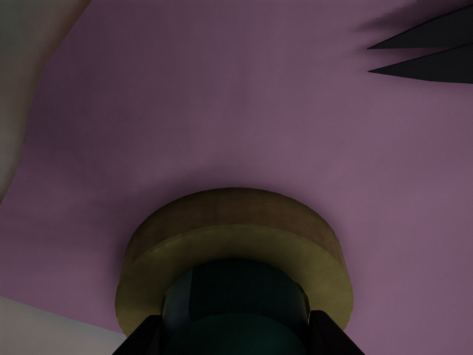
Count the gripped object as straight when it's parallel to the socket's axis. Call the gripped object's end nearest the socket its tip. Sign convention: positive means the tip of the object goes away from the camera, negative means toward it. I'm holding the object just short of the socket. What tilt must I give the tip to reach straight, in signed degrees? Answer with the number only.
-5
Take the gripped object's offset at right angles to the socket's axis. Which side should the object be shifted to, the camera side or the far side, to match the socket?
The far side, 4 mm.
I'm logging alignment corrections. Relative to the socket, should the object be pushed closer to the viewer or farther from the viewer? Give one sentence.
It should be pushed farther from the viewer.
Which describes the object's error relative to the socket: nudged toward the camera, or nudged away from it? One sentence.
It's nudged toward the camera.
